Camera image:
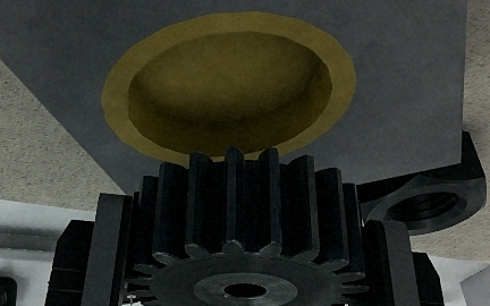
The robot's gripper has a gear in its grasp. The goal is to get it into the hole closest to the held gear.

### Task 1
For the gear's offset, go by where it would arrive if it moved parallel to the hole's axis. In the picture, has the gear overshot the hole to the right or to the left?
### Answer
It has overshot to the right.
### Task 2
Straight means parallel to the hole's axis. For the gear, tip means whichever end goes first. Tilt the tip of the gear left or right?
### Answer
Left
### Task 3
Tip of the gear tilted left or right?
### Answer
Right
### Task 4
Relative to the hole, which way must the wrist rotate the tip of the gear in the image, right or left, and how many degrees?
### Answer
Left, 6 degrees
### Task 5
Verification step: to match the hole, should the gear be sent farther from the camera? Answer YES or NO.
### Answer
NO
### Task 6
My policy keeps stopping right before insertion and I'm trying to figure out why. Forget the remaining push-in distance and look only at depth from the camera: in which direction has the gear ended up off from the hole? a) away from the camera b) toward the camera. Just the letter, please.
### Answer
a
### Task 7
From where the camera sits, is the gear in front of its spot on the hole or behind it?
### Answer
behind
